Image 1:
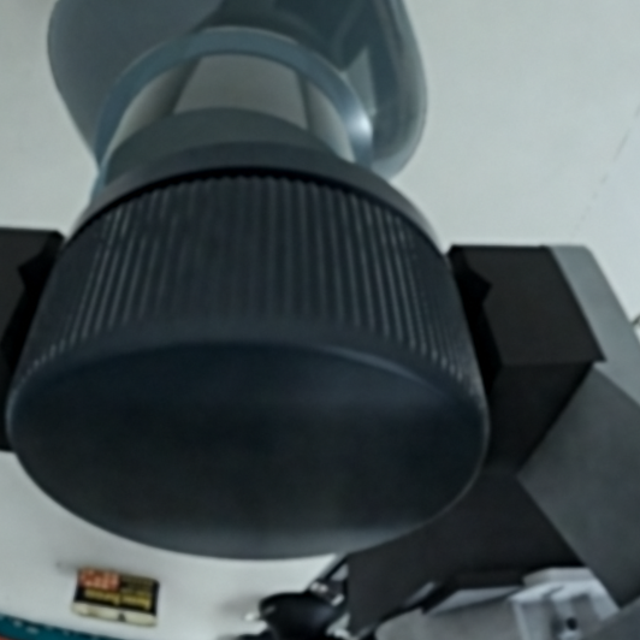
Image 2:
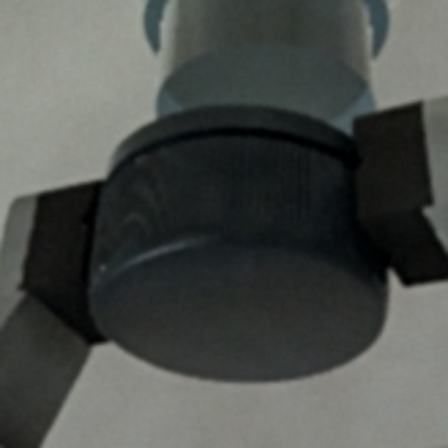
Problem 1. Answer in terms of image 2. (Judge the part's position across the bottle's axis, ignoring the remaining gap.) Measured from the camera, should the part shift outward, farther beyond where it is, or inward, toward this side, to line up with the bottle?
Inward

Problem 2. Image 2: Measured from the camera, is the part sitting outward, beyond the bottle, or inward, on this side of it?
Outward

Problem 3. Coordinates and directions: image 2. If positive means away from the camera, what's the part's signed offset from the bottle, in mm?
+1.3 mm

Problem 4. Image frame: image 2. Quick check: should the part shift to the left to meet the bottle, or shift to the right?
It should shift to the right.

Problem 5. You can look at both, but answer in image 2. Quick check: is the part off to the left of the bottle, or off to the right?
It's off to the left.

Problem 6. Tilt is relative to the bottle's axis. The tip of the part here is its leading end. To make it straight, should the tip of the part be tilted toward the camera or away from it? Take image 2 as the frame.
The tip should be tilted 2° toward the camera.

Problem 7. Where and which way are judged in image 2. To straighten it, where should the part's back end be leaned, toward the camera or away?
It should be leaned away from the camera.
